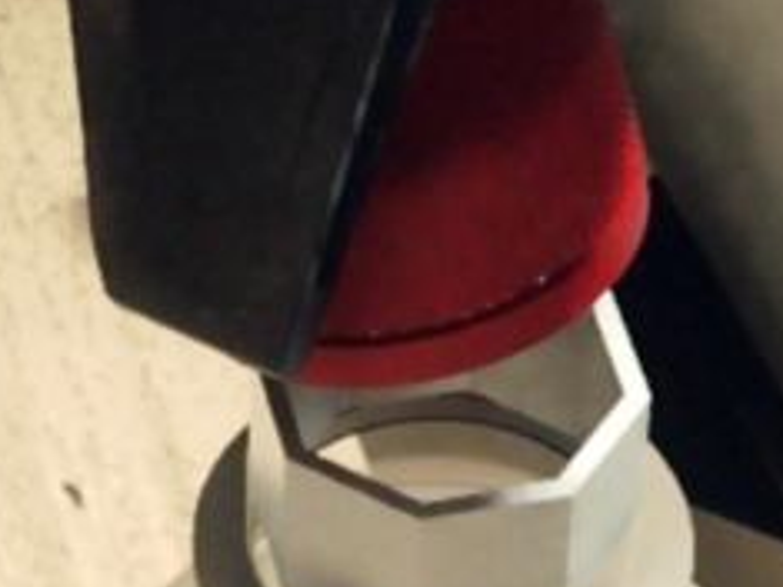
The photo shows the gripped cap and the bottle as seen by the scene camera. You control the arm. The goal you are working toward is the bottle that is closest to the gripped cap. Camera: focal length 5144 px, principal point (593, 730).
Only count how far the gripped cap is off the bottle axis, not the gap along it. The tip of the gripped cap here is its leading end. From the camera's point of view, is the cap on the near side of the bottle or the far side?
The far side.
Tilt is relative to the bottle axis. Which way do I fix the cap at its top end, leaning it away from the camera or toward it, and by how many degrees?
Toward the camera, 7°
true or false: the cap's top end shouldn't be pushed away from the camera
true
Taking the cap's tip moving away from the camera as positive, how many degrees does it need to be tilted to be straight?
7°
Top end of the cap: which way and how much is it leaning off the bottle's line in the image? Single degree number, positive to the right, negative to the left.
-12°
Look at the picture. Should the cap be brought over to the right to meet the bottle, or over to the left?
right
